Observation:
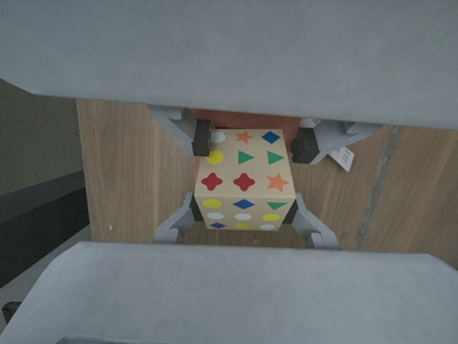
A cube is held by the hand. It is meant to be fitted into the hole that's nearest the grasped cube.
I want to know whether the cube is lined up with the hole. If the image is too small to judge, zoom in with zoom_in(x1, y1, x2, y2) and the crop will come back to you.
zoom_in(100, 30, 320, 250)
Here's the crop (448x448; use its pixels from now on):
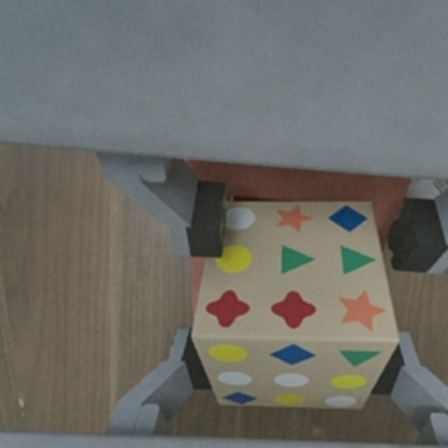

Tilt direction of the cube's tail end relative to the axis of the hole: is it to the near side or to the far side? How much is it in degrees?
12° to the far side

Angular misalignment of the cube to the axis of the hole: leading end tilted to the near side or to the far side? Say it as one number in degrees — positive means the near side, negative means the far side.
12

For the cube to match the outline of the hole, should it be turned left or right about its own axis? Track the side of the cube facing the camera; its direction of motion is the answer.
Right

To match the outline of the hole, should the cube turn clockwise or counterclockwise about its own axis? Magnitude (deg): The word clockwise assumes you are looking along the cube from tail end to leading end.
8° clockwise

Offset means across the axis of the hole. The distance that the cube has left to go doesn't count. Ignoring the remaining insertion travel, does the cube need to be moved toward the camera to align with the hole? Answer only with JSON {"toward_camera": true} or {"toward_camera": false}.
{"toward_camera": false}

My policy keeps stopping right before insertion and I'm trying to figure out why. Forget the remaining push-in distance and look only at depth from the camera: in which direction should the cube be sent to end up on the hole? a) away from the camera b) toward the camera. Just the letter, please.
a

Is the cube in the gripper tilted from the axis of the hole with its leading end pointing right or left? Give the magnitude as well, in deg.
4° right

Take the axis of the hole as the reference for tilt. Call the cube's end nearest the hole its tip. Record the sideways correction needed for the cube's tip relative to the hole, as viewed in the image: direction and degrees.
Left, 4°

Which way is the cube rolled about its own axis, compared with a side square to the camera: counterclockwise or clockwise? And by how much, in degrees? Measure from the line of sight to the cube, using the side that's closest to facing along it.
1° clockwise

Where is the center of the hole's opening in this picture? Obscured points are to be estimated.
(291, 258)

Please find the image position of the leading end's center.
(290, 253)

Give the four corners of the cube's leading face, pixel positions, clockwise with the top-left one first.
(215, 200), (371, 200), (347, 292), (232, 291)

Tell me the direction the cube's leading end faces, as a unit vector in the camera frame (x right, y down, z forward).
[0.05, -0.80, 0.59]

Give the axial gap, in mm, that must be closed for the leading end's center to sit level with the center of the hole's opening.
10.2 mm

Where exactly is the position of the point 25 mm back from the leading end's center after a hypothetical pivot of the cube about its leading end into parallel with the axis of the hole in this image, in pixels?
(295, 292)

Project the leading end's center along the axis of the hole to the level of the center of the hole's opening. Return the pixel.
(289, 239)
